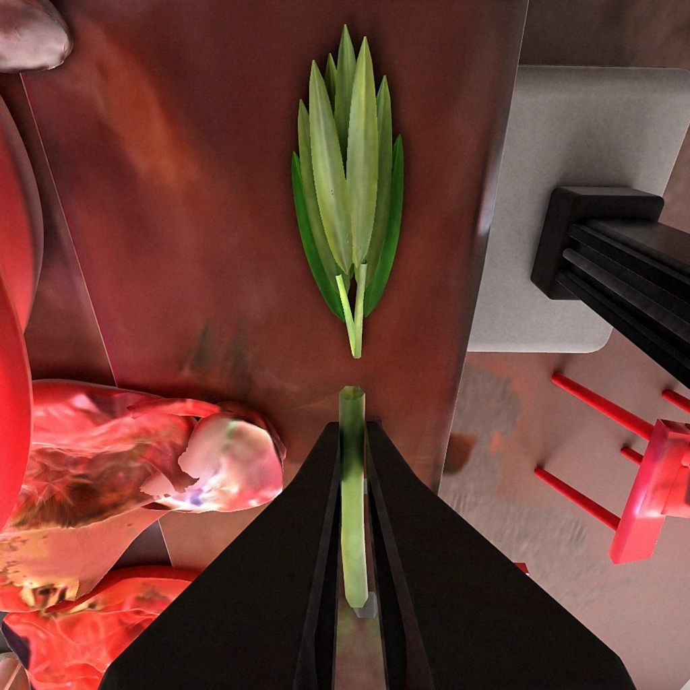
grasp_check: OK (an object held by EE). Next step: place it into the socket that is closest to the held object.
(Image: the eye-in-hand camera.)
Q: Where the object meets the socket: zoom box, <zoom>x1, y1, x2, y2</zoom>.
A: <zoom>300, 540, 420, 660</zoom>
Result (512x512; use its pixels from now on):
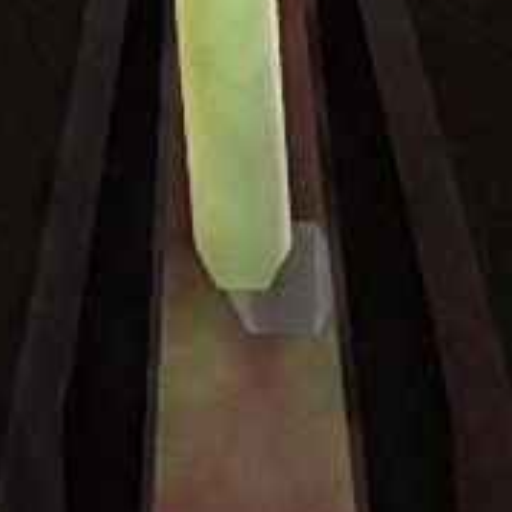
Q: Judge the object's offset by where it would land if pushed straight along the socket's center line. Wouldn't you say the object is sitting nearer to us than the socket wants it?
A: Yes
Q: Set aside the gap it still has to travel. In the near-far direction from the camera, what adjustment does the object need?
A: Move it farther from the camera.
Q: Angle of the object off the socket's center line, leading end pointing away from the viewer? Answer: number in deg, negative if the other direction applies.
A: 1
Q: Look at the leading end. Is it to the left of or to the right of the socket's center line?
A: left
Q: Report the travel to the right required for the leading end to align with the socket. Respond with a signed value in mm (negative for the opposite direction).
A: 3
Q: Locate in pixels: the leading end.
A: [243, 245]
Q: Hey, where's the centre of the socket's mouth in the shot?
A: [283, 276]
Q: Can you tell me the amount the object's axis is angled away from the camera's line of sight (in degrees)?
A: 28°
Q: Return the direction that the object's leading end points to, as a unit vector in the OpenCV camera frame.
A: [0.03, 0.86, 0.51]
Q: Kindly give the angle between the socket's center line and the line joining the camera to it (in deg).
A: 28°
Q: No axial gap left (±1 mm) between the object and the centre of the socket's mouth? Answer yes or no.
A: no
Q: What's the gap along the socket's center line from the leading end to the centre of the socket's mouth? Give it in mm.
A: 8 mm
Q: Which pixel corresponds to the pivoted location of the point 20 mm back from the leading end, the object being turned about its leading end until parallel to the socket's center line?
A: [237, 98]
